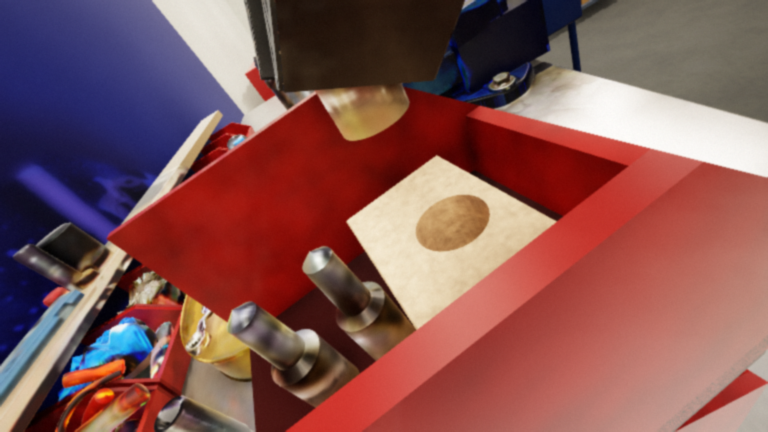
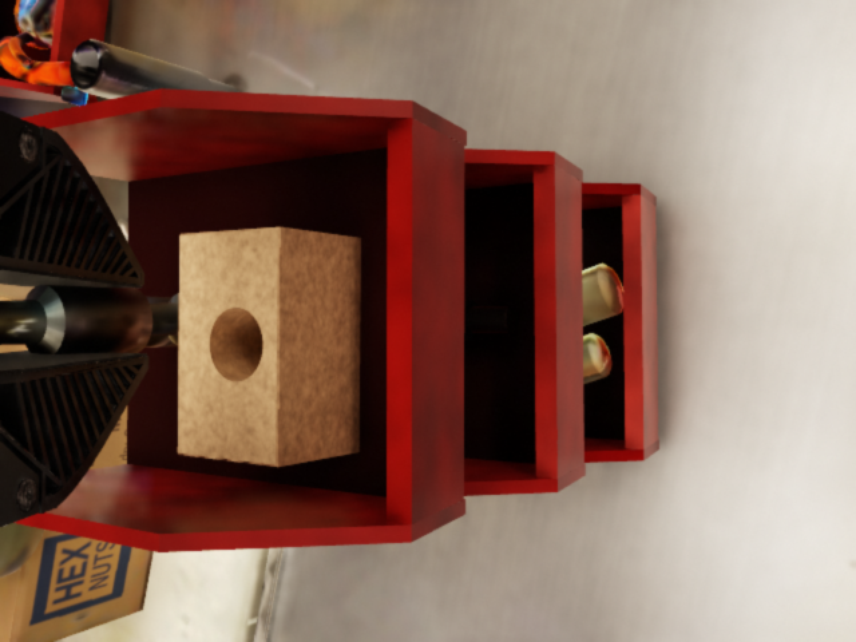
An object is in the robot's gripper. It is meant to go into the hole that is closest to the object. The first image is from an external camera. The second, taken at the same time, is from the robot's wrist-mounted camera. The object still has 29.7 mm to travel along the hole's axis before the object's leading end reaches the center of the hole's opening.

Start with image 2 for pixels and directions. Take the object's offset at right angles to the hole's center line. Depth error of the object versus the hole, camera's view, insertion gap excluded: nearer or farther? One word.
farther

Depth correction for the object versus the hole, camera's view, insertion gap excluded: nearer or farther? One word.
nearer

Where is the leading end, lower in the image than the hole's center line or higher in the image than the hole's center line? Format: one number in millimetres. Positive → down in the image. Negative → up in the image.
-6

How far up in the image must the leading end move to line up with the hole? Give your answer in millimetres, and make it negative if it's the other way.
-6

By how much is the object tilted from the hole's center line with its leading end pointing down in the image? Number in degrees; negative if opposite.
-1.0

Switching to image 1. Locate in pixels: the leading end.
[375, 117]

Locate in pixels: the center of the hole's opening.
[450, 221]

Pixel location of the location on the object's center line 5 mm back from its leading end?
[363, 95]

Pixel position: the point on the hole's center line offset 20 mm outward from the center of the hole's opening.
[418, 155]

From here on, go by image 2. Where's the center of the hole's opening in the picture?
[235, 344]

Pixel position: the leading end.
[129, 320]

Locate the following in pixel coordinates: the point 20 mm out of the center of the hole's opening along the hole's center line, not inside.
[172, 345]

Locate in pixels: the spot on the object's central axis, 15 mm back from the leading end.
[71, 321]

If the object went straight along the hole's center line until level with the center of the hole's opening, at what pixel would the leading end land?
[228, 321]

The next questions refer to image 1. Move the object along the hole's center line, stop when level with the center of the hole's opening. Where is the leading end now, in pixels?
[430, 217]

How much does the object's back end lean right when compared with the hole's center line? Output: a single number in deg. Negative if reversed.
0.7
